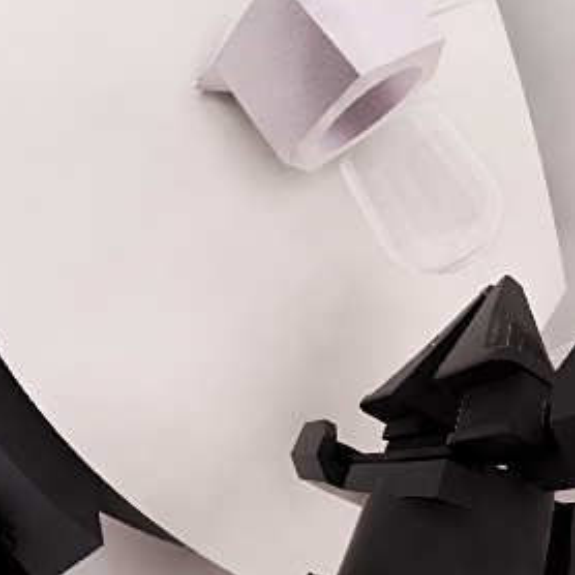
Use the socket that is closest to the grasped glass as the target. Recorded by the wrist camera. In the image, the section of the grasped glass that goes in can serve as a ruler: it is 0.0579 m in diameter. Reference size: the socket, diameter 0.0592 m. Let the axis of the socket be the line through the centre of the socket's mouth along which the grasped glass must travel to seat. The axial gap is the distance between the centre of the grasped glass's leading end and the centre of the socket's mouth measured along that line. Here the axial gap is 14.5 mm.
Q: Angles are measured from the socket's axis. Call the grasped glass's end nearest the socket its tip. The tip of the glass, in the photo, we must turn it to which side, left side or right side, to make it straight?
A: left
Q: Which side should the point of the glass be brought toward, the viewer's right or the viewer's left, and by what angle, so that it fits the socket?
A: The viewer's left, 6°
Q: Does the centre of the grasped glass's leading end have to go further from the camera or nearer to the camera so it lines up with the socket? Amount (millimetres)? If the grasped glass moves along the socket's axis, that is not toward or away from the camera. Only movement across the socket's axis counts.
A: Unclear from this view: probably between 16.0 mm nearer and 1.0 mm further. A closer look or another angle would help.
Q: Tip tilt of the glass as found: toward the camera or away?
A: As found, the tip is tilted 12° away from the camera.
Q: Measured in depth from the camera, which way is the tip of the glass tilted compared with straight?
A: Away from the camera
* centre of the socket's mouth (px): [370, 111]
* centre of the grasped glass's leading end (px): [391, 139]
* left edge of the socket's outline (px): [319, 154]
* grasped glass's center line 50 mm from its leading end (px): [450, 230]
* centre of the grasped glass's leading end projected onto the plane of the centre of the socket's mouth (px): [371, 115]
